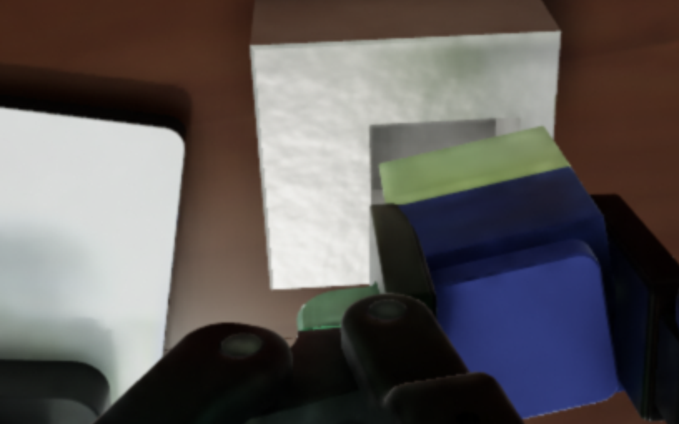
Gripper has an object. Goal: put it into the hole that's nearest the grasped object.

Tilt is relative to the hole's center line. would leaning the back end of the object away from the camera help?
yes
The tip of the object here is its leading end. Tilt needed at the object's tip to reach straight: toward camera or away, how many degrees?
Toward, 7.4°
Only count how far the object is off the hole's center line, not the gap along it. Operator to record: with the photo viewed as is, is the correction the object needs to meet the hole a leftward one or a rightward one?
Leftward
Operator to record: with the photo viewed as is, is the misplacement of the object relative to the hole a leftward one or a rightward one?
Rightward
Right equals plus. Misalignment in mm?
5 mm
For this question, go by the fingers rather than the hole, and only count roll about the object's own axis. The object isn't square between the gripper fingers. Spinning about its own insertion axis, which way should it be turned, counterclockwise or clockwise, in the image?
clockwise
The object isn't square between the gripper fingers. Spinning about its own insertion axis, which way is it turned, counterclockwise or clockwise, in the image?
counterclockwise
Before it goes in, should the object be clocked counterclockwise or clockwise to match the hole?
clockwise
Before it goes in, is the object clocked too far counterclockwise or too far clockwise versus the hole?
counterclockwise
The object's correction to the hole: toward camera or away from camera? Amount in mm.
Away from camera, 8 mm.
